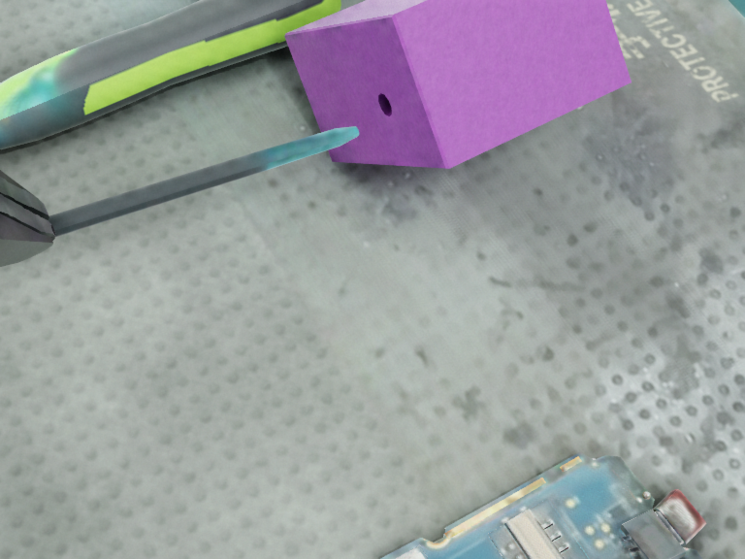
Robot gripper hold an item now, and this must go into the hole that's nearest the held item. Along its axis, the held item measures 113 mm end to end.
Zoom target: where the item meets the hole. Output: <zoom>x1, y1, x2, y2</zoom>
<zoom>150, 0, 450, 300</zoom>
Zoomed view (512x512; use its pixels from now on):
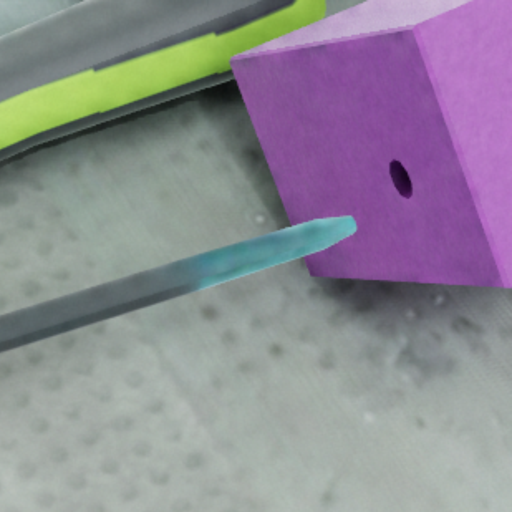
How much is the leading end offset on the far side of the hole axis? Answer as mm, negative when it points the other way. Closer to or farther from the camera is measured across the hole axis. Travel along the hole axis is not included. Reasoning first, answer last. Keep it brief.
Leading end at [352, 224], hole at [400, 179]
Gap along the axis ≈ 10.0 mm
Pushed straight in, it lands at [426, 190]
Its miss has a component of 19.1 px to the near side
Scale that way ≈ 3.48 px/mm
Offset = 19.1 / 3.48 = 5.5 mm
Answer: -5.5
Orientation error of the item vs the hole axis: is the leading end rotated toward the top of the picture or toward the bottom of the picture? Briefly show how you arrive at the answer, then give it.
Leading end at [352, 224]
30 mm back along its center line: [108, 300]
If it were straight, that would be at [117, 329]
The difference has a component of 30.3 px toward the top of the picture
At about 9.33 px/mm, that's 30.3 / 9.33 = 3.2 mm
Its back end leans asin(3.2 / 30) = 6° that way, so its leading end points toward the bottom of the picture
Answer: Down
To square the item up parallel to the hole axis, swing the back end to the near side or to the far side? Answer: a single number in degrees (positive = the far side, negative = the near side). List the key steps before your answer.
If it were straight, the item would be seen about 68° from end-on
It's seen about 67° from end-on
Its back end leans 68 - 67 = 1° to the near side, so its leading end points to the far side
Answer: +1
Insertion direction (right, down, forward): [0.84, -0.42, 0.34]
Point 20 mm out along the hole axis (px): [252, 245]
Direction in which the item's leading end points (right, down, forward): [0.87, -0.32, 0.38]
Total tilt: 6°
